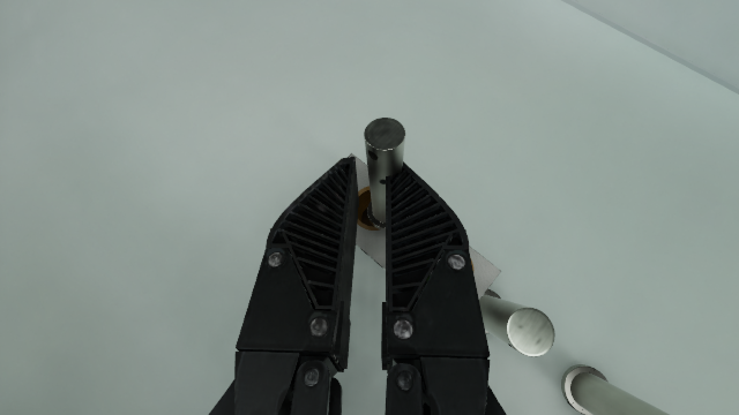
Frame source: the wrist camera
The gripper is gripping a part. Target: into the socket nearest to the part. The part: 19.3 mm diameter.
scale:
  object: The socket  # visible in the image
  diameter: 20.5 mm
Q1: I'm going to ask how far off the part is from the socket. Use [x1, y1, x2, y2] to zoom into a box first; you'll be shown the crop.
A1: [310, 140, 440, 270]
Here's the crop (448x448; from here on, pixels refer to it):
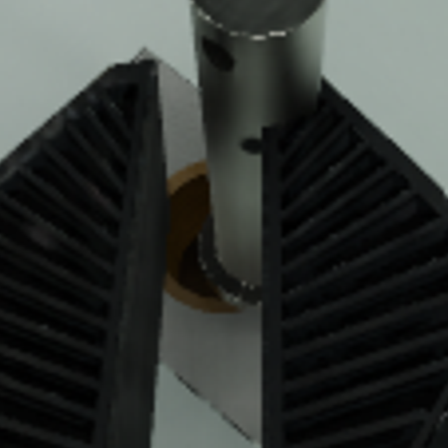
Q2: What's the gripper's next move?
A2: Tilt the part's top 13° down in the image, pivoting on its lower end. Shift the part 6.3 mm left and 3.6 mm up in the image. Then guide it straight in.
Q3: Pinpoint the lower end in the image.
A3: (261, 252)
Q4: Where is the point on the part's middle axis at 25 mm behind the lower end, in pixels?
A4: (260, 174)
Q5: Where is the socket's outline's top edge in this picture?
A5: (220, 171)
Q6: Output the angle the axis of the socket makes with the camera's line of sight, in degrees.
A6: 12
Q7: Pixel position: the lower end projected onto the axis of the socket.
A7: (219, 229)
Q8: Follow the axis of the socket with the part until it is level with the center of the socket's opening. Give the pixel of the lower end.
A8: (261, 256)
